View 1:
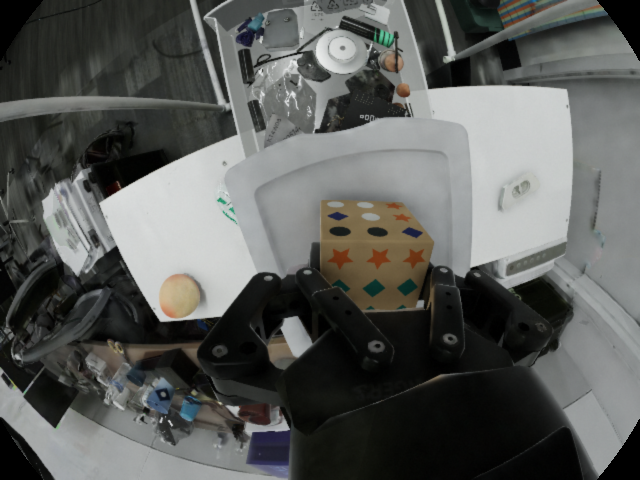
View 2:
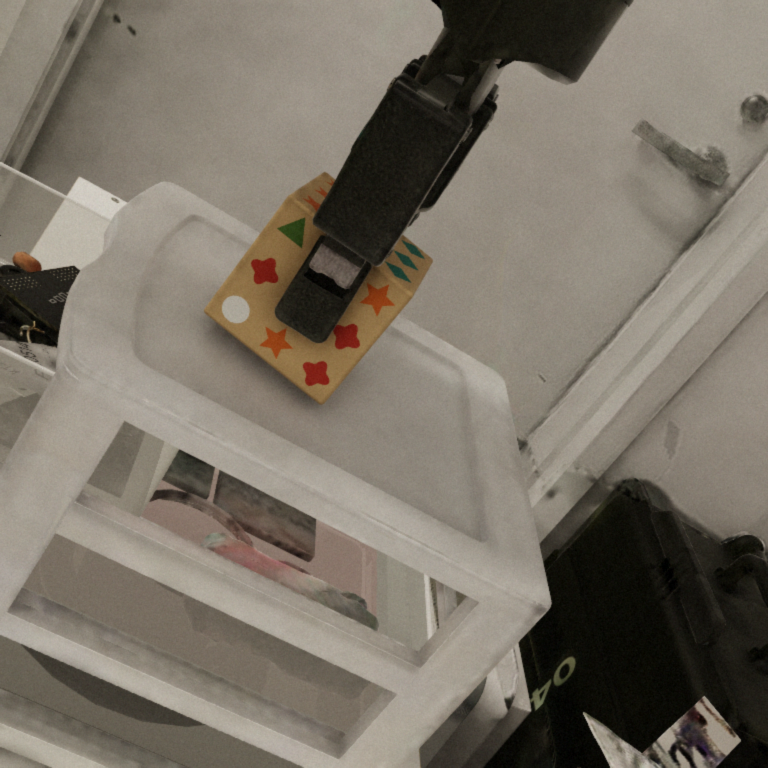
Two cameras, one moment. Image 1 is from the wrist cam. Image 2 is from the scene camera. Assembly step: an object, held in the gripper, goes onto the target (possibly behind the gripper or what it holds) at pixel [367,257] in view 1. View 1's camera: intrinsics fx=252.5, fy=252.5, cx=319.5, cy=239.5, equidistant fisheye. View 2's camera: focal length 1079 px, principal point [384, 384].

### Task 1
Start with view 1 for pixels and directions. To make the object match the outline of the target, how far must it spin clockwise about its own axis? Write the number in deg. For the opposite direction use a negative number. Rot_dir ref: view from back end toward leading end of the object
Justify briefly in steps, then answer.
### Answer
Across its leading end, its midline runs from [319, 237] to [397, 238]
Matched to the target, that would run from [320, 245] to [397, 229]
So it's rolled about 14° clockwise
Answer: -14
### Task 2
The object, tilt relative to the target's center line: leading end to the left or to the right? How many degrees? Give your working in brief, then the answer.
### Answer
Leading end at [359, 237]
50 mm back along its center line: [371, 279]
If it were straight, that would be at [368, 274]
The difference has a component of 1.8 px to the right
At about 1.8 px/mm, that's 1.8 / 1.8 = 1.0 mm
Its back end leans asin(1.0 / 50) = 1° that way, so its leading end points to the left
Answer: Left, 1 deg
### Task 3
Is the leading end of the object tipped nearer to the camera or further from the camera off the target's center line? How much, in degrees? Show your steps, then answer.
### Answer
Leading end at [359, 237]
50 mm back along its center line: [371, 279]
If it were straight, that would be at [368, 274]
The difference has a component of 6.2 px further from the camera
At about 1.49 px/mm, that's 6.2 / 1.49 = 4.2 mm
Its back end leans asin(4.2 / 50) = 5° that way, so its leading end points nearer to the camera
Answer: Nearer, 5 deg
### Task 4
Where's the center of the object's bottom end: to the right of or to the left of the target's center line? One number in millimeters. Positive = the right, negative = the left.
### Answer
-2.2
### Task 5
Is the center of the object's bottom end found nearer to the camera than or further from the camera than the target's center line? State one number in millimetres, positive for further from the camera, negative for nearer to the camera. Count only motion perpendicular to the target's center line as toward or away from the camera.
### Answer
-19.4
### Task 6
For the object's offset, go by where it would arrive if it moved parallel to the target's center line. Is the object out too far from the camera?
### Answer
No
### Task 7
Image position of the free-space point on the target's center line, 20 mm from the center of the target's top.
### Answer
[371, 270]
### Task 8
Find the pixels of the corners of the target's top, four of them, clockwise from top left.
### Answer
[251, 178], [444, 140], [447, 312], [305, 338]
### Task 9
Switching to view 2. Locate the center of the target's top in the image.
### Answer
[317, 363]
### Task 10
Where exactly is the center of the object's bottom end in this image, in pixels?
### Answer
[281, 338]
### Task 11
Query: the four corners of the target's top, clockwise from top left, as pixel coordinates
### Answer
[176, 207], [462, 371], [487, 549], [108, 352]
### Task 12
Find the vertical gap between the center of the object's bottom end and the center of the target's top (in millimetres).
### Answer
3.8 mm
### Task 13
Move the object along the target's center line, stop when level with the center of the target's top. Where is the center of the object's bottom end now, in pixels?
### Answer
[276, 345]
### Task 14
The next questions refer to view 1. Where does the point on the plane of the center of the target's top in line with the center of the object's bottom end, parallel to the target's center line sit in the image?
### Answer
[359, 235]
